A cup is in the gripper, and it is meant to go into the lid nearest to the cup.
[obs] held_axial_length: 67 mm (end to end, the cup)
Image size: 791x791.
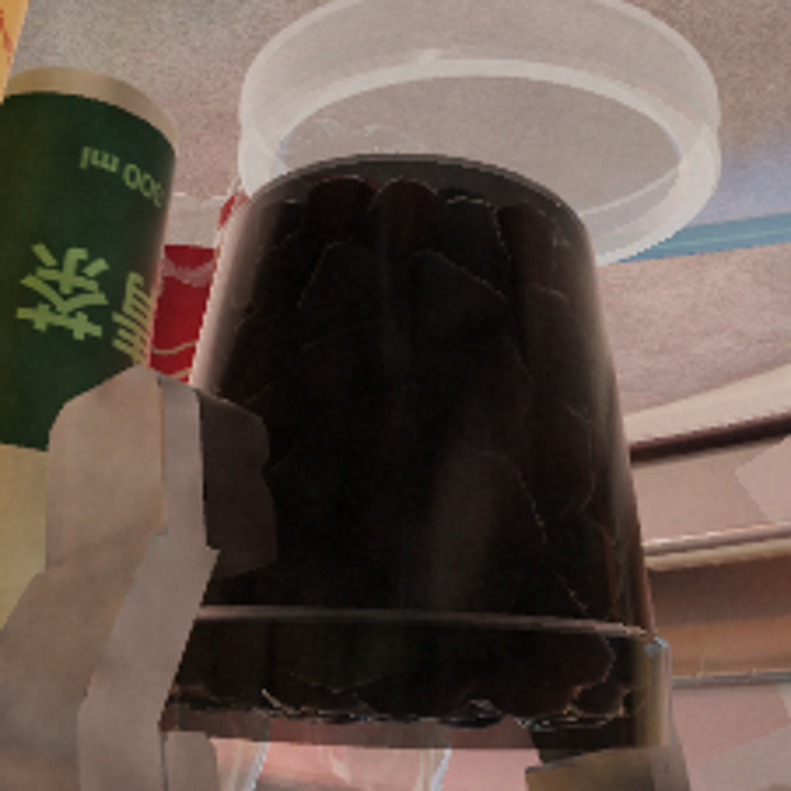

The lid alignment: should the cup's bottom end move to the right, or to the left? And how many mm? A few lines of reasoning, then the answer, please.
Leading end at (409, 249), lid at (479, 191)
Gap along the axis ≈ 9.1 mm
Pushed straight in, it lands at (411, 190)
Its miss has a component of 67.5 px to the left
Scale that way ≈ 7.01 px/mm
Offset = 67.5 / 7.01 = 9.6 mm
Final answer: Right, 9.6 mm

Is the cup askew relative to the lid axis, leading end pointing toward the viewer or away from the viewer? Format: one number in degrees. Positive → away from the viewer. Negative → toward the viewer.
4

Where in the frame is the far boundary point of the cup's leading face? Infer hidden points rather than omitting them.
(412, 322)

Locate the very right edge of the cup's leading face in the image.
(590, 252)

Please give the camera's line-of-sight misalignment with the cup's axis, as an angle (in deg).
62°

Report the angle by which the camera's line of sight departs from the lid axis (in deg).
63°

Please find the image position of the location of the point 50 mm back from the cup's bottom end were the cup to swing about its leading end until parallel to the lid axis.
(396, 615)
